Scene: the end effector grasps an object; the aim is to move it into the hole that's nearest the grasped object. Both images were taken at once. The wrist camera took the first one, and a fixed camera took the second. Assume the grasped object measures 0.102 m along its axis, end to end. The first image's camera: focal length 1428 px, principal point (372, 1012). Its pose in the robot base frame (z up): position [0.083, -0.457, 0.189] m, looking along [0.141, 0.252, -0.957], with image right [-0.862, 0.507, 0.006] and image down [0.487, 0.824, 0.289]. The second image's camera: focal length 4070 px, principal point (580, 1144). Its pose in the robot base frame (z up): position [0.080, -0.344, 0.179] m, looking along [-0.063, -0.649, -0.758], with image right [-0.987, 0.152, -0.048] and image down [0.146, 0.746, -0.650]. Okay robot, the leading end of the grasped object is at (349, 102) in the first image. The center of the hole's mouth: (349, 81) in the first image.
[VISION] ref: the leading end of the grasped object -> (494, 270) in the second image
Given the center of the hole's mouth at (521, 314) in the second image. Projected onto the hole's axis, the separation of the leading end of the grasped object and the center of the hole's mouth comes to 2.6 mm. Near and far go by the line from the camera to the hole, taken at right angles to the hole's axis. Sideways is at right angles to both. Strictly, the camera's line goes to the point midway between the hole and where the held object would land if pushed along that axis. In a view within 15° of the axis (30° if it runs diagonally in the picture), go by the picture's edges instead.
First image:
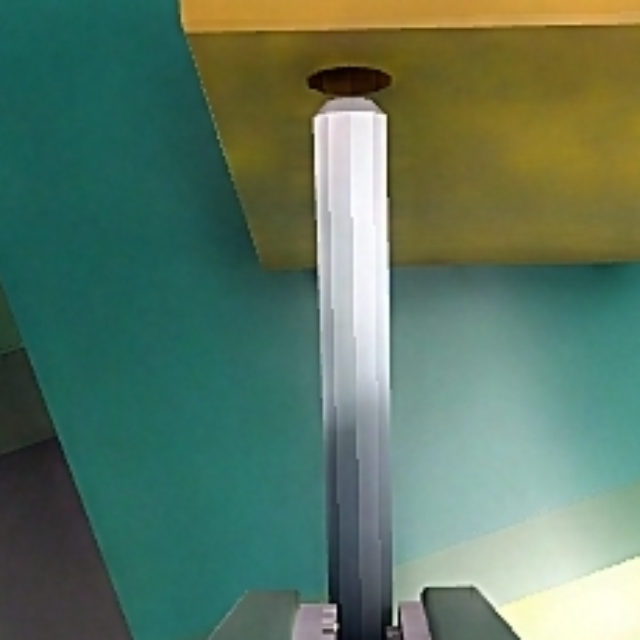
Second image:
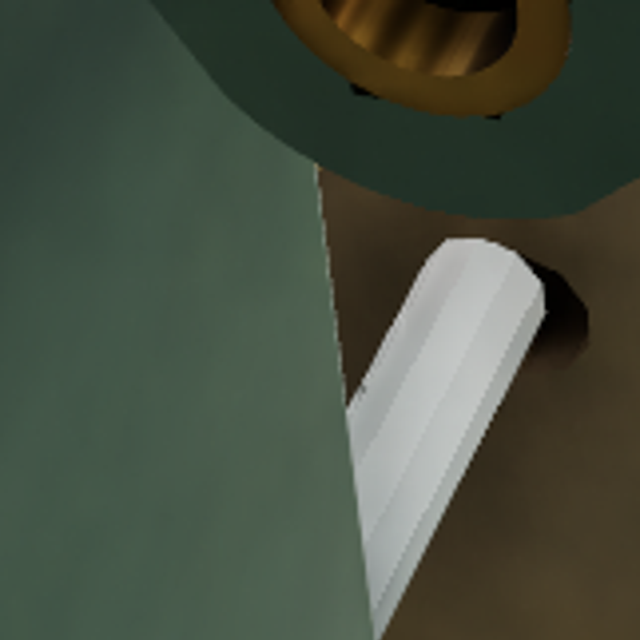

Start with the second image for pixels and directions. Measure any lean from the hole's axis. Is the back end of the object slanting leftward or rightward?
It slants rightward.
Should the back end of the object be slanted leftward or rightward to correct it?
It should be slanted leftward.
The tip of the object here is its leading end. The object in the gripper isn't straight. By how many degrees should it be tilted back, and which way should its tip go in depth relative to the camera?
6°, tip away from the camera
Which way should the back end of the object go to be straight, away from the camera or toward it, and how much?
Toward the camera, 6 degrees.
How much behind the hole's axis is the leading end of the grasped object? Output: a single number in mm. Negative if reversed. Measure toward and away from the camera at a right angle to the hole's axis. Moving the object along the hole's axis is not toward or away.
-3.7
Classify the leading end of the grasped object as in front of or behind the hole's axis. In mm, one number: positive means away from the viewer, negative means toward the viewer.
-3.7
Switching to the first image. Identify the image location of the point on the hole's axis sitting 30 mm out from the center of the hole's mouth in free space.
(357, 504)
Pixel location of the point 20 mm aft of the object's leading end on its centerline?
(356, 400)
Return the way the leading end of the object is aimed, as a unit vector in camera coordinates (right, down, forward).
[-0.02, -0.92, -0.39]
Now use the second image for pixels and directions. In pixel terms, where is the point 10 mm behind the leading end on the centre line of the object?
(410, 433)
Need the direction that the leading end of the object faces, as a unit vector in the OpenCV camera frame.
[0.34, -0.79, 0.51]
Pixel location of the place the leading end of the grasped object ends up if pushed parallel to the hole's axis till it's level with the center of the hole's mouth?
(516, 235)
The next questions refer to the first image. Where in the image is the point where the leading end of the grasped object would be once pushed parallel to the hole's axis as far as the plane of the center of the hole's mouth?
(348, 61)
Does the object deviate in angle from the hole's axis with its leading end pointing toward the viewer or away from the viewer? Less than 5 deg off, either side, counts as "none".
toward
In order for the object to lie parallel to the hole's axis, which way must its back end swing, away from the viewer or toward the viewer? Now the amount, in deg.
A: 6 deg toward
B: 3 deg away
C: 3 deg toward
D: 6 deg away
A
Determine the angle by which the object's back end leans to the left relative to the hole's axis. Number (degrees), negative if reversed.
0
